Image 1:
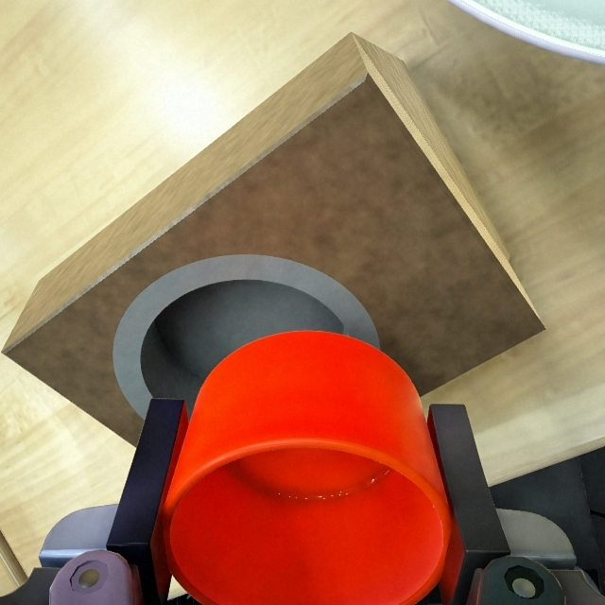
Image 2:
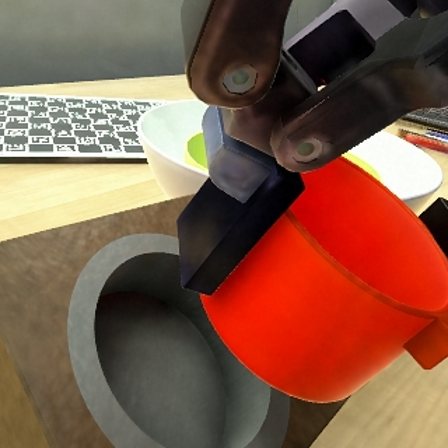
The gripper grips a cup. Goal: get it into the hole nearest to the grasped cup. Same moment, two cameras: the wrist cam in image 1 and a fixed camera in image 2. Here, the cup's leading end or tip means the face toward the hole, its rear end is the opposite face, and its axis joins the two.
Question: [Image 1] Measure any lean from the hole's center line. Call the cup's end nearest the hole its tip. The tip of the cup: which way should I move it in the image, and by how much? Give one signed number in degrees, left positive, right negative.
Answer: 3°

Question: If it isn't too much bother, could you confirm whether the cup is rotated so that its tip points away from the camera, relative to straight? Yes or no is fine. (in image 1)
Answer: Yes

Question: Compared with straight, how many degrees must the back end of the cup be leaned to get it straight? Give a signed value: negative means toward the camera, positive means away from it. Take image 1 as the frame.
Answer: +4°

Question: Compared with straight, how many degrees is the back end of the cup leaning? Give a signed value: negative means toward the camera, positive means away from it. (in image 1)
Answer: -4°

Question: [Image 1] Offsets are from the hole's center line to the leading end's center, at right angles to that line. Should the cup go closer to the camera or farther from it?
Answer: Farther

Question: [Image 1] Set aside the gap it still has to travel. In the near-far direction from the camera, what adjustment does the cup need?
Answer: Move it farther from the camera.

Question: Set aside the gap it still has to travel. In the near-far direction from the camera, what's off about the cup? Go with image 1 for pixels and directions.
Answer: It's too near the camera.

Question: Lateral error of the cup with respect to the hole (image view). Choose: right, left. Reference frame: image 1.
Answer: Right

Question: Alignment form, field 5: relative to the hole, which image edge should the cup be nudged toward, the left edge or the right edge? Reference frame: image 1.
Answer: Left edge

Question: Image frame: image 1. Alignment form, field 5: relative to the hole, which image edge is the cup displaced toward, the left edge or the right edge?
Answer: Right edge
